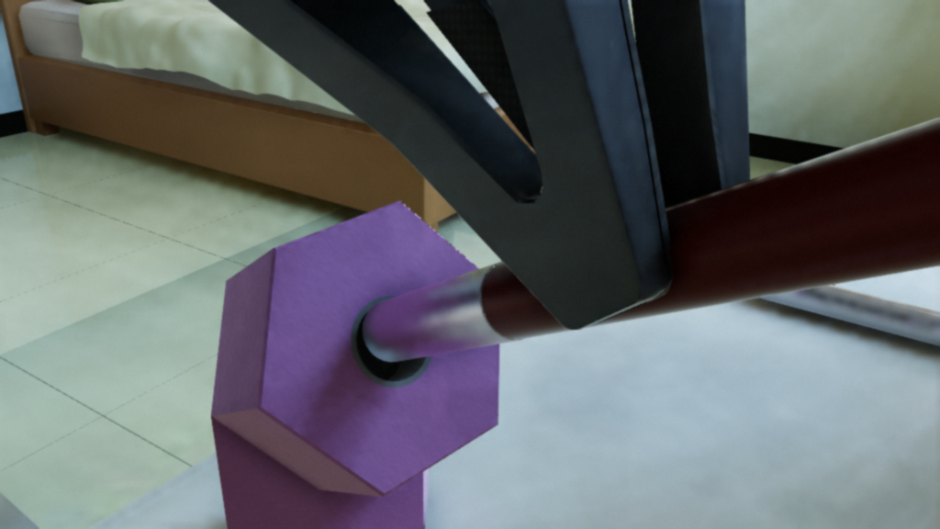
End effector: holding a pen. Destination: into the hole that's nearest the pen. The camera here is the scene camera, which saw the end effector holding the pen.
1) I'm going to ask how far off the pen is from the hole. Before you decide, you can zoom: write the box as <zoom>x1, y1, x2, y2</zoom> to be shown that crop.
<zoom>330, 220, 530, 420</zoom>
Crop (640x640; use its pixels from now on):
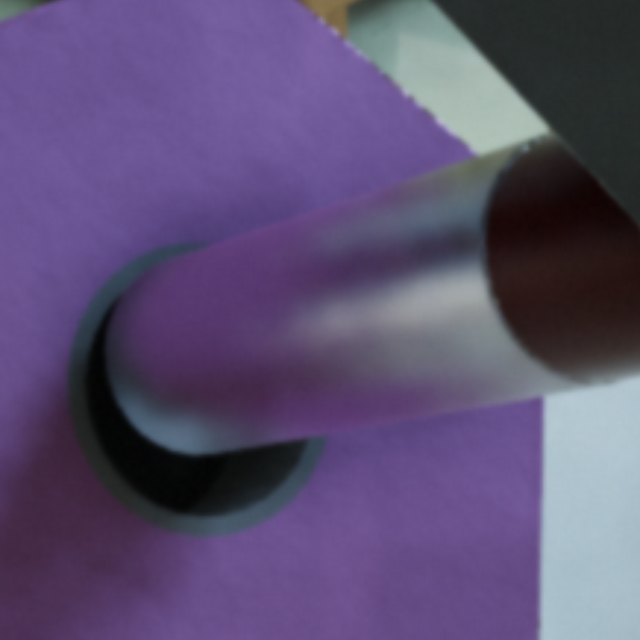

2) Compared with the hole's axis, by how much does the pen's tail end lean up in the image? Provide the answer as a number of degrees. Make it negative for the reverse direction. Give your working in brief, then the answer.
Leading end at [192, 356]
30 mm back along its center line: [459, 288]
If it were straight, that would be at [460, 277]
The difference has a component of 11.1 px down in the image
At about 20.73 px/mm, that's 11.1 / 20.73 = 0.5 mm
Its tail end leans asin(0.5 / 30) = 1° that way, so its leading end points up in the image
Answer: -1
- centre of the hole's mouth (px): [204, 388]
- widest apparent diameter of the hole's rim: 256 px
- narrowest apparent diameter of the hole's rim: 228 px
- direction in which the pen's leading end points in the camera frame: [-0.52, 0.18, 0.84]
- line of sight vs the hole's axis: 27°
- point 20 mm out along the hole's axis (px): [372, 342]
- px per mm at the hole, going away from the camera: 15.4
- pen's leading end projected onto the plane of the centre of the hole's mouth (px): [190, 356]
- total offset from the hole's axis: 2.0 mm
